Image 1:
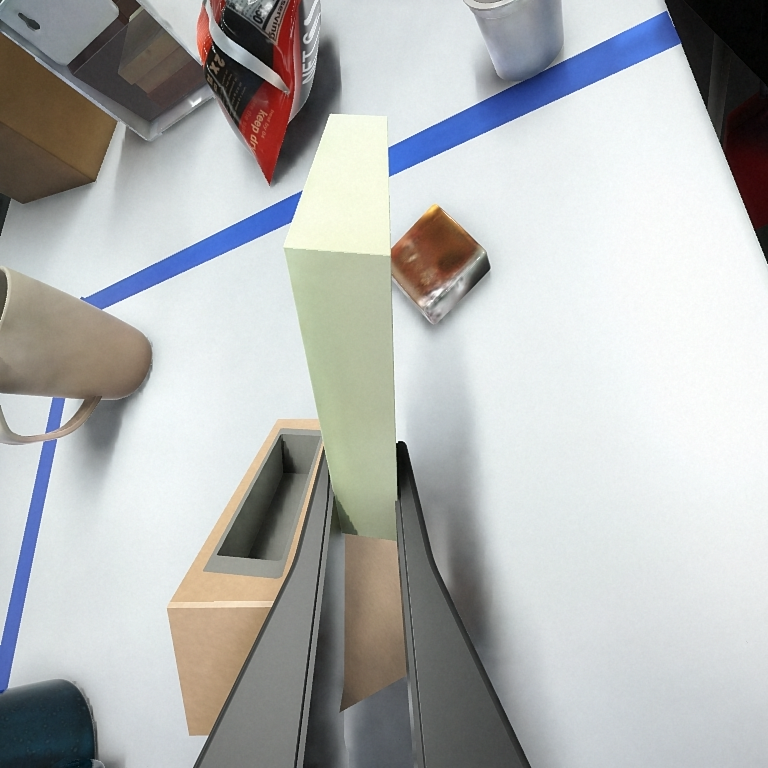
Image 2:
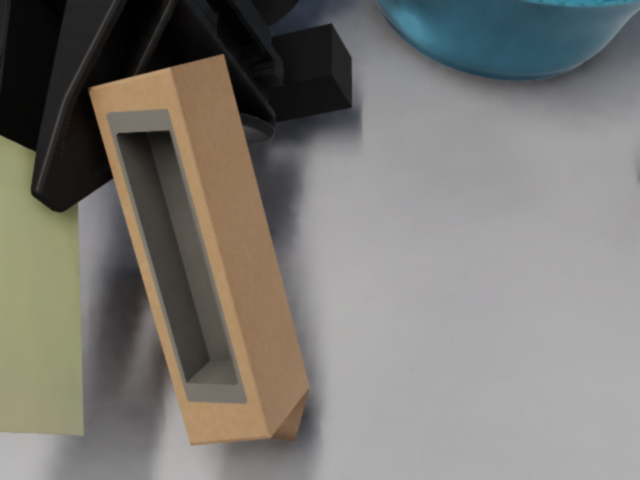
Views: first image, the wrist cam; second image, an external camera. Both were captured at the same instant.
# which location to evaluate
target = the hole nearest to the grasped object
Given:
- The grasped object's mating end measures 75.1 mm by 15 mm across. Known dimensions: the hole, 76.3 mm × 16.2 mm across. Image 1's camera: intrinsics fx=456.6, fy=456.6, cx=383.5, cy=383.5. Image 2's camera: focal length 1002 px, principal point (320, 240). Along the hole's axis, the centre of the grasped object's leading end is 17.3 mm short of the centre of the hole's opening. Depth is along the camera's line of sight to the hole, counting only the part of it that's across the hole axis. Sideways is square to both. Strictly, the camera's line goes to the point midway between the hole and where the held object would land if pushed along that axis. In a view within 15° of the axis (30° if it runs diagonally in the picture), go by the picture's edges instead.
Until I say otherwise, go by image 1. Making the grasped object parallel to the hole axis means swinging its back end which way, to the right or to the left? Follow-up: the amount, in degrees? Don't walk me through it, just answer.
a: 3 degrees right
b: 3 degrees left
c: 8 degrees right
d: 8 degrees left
a
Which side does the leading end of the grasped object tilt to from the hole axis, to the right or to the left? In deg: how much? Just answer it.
right, 3 degrees
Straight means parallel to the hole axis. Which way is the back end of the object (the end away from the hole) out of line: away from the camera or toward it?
Toward it
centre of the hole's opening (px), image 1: (280, 481)
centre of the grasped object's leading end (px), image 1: (372, 429)
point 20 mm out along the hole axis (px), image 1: (276, 422)
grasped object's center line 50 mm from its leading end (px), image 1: (369, 286)
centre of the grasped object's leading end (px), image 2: (58, 298)
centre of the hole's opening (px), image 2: (178, 261)
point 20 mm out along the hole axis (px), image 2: (145, 283)
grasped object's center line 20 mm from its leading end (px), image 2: (10, 289)
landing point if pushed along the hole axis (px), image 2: (90, 279)
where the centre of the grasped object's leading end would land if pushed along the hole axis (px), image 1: (372, 479)
